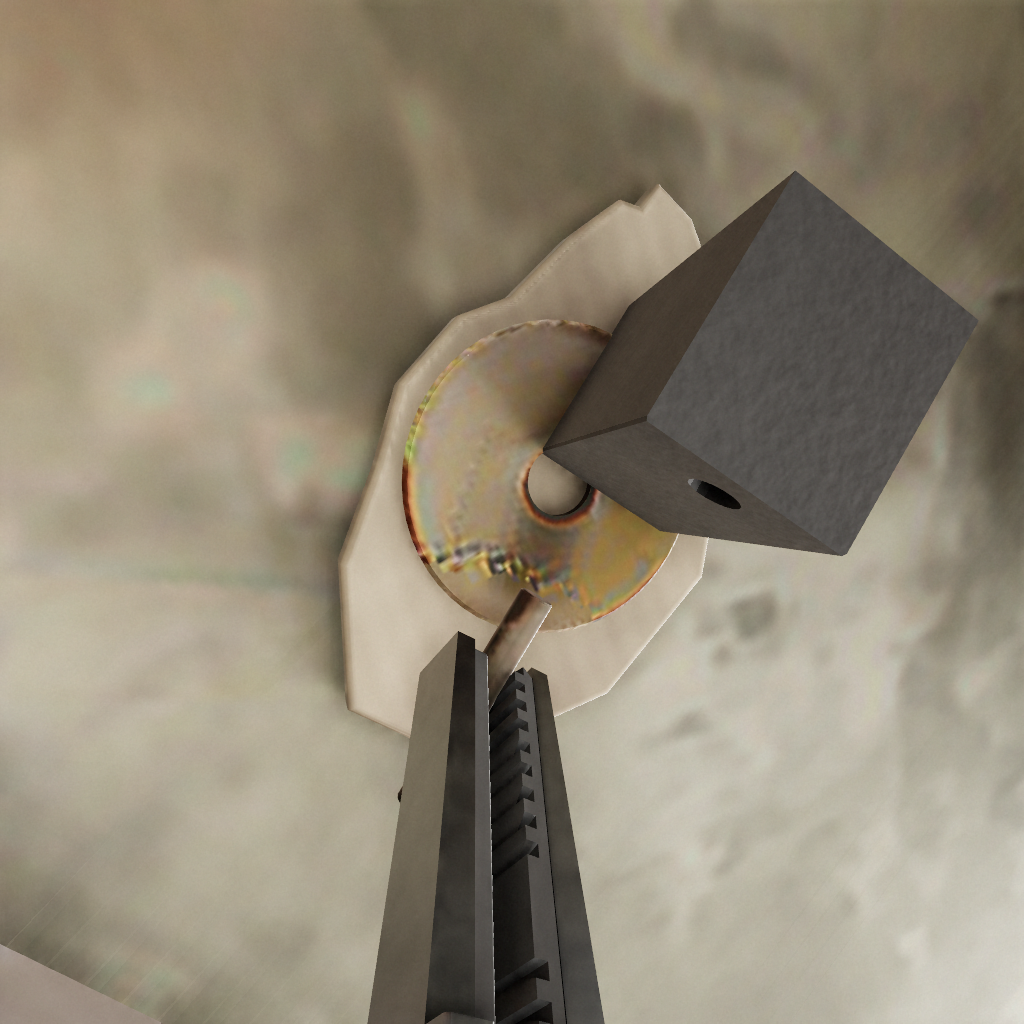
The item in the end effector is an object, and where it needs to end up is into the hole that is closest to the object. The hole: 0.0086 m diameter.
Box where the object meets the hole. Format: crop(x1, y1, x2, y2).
crop(360, 390, 790, 820)
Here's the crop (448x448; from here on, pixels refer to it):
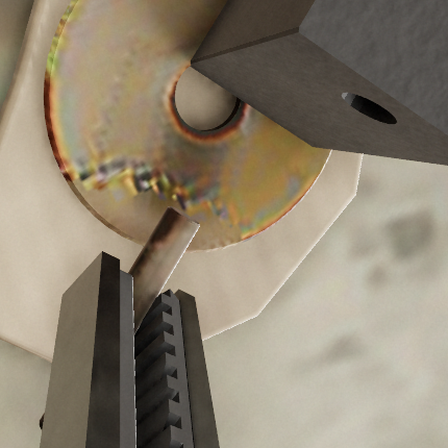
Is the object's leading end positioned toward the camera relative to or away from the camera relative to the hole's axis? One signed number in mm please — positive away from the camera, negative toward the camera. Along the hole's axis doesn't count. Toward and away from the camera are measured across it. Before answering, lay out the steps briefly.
Leading end at (184, 214), hole at (368, 108)
Gap along the axis ≈ 27.3 mm
Pushed straight in, it lands at (266, 79)
Its miss has a component of 24.6 px away from the camera
Scale that way ≈ 1.5 px/mm
Offset = 24.6 / 1.5 = 16.4 mm
Answer: +16.4
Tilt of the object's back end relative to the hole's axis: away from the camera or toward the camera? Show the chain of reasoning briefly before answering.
Leading end at (184, 214)
10 mm back along its center line: (154, 265)
If it were straight, that would be at (153, 265)
The difference has a component of 0.6 px away from the camera
At about 0.76 px/mm, that's 0.6 / 0.76 = 0.8 mm
Its back end leans asin(0.8 / 10) = 5° that way, so its leading end points toward the camera
Answer: away
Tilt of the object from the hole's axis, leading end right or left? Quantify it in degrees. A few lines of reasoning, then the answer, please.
Leading end at (184, 214)
10 mm back along its center line: (154, 265)
If it were straight, that would be at (153, 265)
The difference has a component of 0.1 px left
At about 5.9 px/mm, that's 0.1 / 5.9 = 0.0 mm
Its back end leans asin(0.0 / 10) = 0° that way
Answer: 0 deg
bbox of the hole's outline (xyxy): [341, 92, 396, 124]
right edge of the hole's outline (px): (396, 123)
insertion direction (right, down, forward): [0.52, -0.85, 0.07]
